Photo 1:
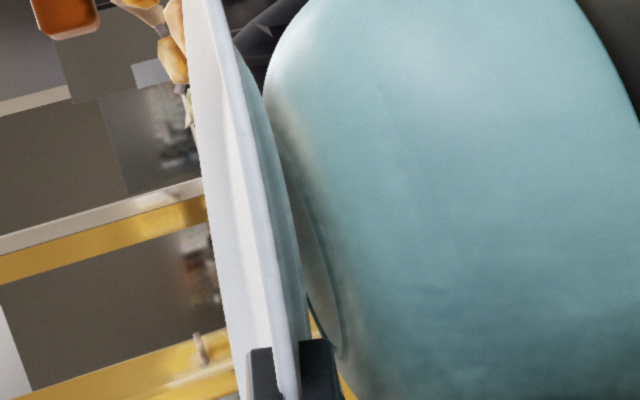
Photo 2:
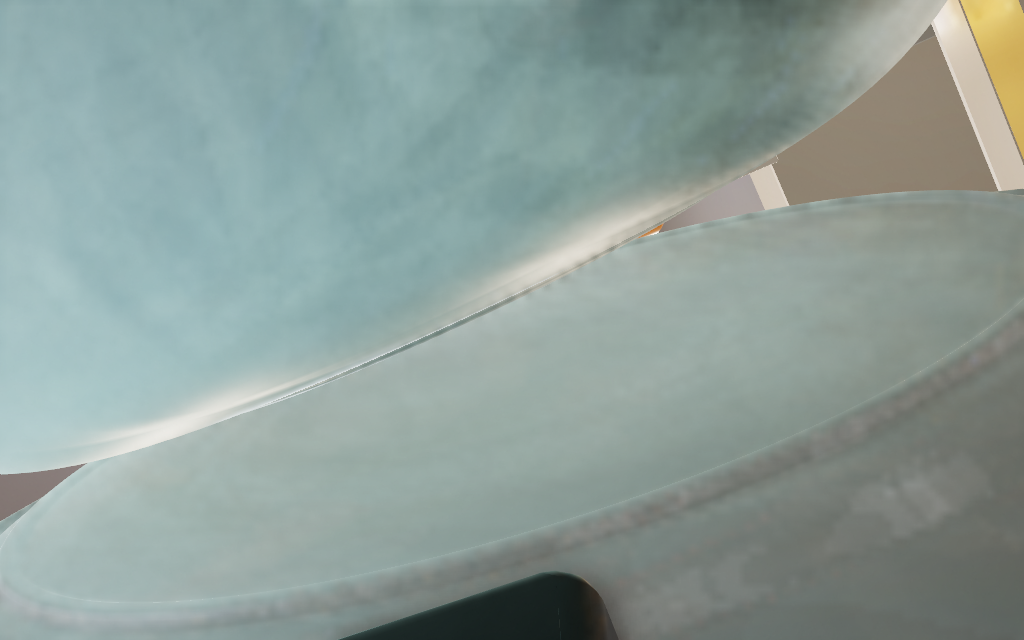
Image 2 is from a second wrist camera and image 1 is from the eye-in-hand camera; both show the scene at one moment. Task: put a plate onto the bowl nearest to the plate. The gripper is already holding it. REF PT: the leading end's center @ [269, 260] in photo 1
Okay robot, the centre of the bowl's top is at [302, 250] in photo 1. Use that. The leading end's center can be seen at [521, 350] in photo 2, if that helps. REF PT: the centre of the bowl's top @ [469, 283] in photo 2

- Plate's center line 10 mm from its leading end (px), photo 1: [239, 266]
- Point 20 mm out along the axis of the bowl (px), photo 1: [242, 269]
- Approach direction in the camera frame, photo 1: [0.94, -0.29, 0.18]
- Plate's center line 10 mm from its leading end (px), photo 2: [545, 425]
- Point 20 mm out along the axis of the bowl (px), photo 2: [539, 432]
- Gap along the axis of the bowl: 10.5 mm
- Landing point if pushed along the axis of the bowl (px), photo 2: [485, 273]
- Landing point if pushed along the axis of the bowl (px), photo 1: [300, 250]
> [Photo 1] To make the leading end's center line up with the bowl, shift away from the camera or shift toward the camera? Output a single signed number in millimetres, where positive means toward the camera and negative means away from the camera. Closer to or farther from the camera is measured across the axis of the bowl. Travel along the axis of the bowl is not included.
+4.1
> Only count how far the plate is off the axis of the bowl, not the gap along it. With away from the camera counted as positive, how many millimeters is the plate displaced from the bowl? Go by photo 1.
4.1 mm
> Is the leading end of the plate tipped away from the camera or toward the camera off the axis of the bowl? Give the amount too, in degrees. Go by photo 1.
1° away
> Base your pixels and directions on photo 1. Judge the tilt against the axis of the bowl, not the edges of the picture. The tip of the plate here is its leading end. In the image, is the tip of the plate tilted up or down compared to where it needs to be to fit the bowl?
down
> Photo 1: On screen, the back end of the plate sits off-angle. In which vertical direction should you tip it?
Down
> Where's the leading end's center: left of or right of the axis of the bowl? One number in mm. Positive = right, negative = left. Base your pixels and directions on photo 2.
+2.2
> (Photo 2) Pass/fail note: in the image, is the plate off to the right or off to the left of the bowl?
Off to the right
